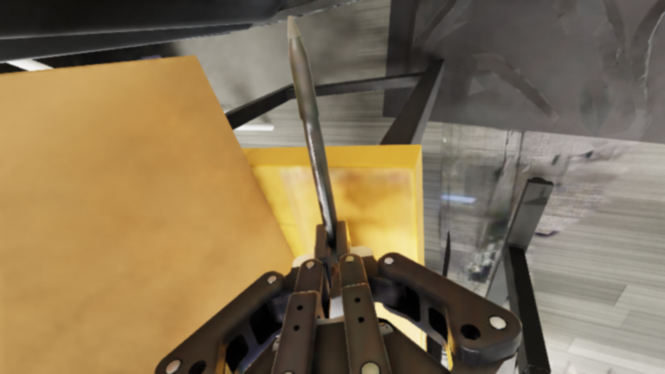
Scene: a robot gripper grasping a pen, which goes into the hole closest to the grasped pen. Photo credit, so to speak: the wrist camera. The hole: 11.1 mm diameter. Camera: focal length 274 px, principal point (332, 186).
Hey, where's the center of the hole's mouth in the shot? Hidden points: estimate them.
(329, 272)
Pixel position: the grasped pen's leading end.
(337, 259)
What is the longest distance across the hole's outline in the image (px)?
16 px
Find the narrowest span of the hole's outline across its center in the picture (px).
11 px
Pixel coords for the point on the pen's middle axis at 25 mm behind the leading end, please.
(331, 226)
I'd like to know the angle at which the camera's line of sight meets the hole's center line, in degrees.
50 degrees
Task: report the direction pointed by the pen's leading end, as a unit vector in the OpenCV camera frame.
[0.17, 0.93, 0.33]
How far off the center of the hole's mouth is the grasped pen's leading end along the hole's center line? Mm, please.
11.3 mm
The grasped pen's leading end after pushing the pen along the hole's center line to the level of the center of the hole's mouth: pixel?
(342, 271)
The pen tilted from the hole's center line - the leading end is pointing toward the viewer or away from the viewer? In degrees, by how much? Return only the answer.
toward, 4 degrees
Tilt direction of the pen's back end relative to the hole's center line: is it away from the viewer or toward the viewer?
away
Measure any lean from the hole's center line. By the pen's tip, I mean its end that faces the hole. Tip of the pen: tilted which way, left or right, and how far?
9° to the left
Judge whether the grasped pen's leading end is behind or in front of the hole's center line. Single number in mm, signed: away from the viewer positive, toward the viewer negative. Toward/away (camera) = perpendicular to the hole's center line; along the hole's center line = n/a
-4.9
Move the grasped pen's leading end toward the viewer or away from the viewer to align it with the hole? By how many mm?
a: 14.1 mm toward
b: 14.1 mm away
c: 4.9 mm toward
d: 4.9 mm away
d
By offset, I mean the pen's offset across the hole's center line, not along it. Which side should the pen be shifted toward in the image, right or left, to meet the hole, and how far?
Left, 8.3 mm
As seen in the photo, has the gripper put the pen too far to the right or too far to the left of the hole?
It has put it too far to the right.
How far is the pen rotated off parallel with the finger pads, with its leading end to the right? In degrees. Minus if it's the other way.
0
